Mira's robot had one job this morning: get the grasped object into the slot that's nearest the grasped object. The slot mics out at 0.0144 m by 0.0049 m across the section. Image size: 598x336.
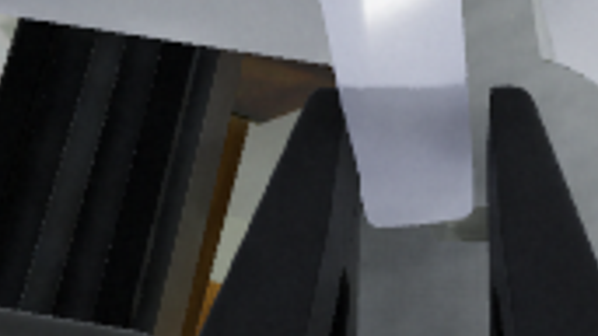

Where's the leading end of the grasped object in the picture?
(419, 218)
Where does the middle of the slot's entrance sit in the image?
(481, 224)
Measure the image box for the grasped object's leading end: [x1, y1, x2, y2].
[377, 204, 462, 230]
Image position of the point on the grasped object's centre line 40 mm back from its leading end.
(413, 75)
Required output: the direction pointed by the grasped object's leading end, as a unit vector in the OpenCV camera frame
[0.04, 0.46, 0.89]
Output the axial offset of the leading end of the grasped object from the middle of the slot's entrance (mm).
17.5 mm
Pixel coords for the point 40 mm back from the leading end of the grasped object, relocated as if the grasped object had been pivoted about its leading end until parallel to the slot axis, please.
(311, 113)
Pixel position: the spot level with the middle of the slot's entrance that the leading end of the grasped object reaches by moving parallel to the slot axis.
(448, 246)
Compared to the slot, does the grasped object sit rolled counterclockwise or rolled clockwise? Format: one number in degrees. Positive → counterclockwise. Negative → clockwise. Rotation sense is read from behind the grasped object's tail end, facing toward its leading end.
+9
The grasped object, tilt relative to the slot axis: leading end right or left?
left
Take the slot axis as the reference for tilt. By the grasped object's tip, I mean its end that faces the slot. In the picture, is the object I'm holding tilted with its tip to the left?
Yes
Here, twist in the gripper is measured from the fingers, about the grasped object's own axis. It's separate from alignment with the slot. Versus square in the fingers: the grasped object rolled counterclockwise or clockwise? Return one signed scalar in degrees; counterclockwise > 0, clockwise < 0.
+6
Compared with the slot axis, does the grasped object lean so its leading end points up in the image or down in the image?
down
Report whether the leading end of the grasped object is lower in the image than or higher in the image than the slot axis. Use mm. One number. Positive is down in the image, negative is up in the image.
+2.7
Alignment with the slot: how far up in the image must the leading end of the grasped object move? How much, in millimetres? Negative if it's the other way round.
+2.7
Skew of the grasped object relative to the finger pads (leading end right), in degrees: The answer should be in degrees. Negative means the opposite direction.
-1
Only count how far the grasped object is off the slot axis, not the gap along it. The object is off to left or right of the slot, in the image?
Left
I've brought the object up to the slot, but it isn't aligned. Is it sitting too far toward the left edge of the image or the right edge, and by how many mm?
The left edge, 4.5 mm
